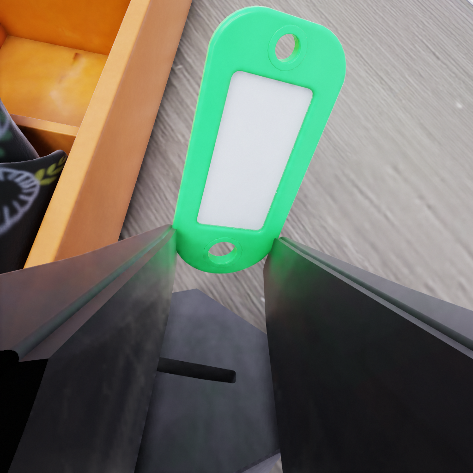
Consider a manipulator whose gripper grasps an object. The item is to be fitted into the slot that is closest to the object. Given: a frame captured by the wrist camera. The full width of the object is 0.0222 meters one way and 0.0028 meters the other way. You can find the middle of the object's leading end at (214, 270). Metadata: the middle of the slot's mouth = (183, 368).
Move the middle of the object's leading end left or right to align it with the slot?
Left

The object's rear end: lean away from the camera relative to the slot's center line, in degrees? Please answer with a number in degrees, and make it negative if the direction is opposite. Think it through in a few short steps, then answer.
If it were straight, the object would be seen about 51° from end-on
It's seen about 49° from end-on
Its rear end leans 51 - 49 = 2° toward the camera, so its leading end points away from the camera
Answer: -2

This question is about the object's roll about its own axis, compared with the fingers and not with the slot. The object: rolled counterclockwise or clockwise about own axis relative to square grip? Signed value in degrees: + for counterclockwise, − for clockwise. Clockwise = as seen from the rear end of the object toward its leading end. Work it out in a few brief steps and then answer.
Across its leading end, its midline runs from (190, 268) to (238, 272)
Square in the fingers, that would run from (190, 266) to (239, 275)
So it's rolled about 9° counterclockwise
Answer: 9

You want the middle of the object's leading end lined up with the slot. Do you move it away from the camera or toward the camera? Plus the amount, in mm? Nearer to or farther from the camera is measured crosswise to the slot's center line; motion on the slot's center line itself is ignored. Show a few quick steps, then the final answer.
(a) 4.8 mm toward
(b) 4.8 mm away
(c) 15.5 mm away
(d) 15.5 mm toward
Leading end at (214, 270), slot at (183, 368)
Gap along the axis ≈ 14.8 mm
Pushed straight in, it lands at (201, 315)
Its miss has a component of 55.8 px away from the camera
Scale that way ≈ 3.59 px/mm
Offset = 55.8 / 3.59 = 15.5 mm
Answer: d

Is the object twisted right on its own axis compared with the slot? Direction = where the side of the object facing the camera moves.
Yes
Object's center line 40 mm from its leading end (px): (272, 85)
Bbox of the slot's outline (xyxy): [127, 353, 235, 382]
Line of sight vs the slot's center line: 34°
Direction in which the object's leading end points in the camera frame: [-0.26, 0.78, 0.56]
